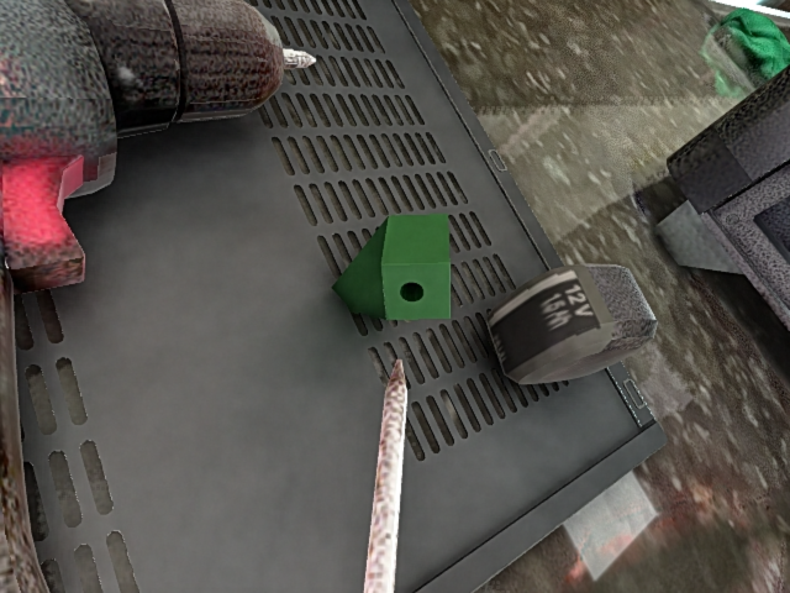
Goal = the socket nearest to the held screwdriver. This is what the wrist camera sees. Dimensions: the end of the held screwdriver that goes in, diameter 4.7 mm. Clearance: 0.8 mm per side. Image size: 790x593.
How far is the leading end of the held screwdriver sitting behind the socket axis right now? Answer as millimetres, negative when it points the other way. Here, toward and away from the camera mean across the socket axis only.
+0.4
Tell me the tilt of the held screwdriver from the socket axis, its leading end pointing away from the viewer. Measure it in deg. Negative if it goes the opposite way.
-6
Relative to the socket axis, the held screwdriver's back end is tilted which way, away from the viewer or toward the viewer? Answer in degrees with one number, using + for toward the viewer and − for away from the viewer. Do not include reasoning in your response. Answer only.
-6
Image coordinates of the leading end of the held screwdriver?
[399, 360]
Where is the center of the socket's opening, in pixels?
[411, 292]
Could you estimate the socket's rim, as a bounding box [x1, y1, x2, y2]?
[400, 282, 423, 301]
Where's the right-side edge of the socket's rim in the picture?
[423, 293]
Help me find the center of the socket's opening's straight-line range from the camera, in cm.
14.2 cm
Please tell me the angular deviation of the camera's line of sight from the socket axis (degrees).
35°
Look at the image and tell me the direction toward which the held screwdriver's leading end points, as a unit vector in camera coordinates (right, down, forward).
[0.08, -0.67, 0.74]
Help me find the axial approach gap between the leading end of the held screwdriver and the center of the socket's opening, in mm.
26.7 mm
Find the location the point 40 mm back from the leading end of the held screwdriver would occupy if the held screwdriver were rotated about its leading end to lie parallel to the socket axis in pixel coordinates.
[385, 524]
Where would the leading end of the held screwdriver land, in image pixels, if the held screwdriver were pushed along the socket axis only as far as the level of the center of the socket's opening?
[404, 293]
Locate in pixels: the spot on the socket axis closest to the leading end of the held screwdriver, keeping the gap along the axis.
[407, 359]
